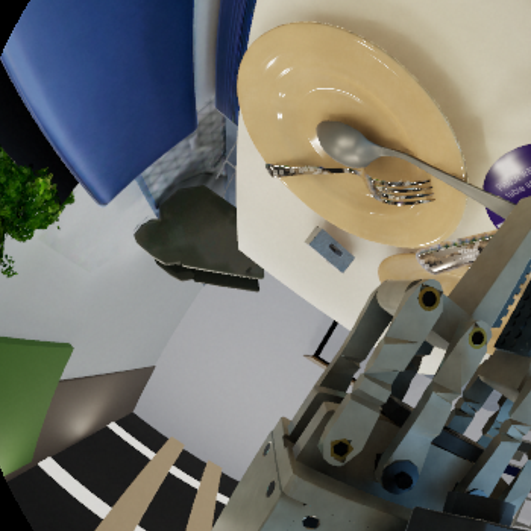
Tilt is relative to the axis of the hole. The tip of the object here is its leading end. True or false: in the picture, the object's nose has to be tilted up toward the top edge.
True
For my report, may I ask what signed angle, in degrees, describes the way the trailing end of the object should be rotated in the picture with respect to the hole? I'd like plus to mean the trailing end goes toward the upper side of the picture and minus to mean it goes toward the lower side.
-16°
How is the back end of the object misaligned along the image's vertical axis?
Tilted up
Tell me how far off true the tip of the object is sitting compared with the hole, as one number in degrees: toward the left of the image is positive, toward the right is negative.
6°
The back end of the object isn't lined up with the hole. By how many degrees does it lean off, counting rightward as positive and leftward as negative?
+6°
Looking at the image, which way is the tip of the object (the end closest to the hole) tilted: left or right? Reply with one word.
left
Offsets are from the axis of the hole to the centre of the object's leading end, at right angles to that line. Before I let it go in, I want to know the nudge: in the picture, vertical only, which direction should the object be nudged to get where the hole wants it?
Down
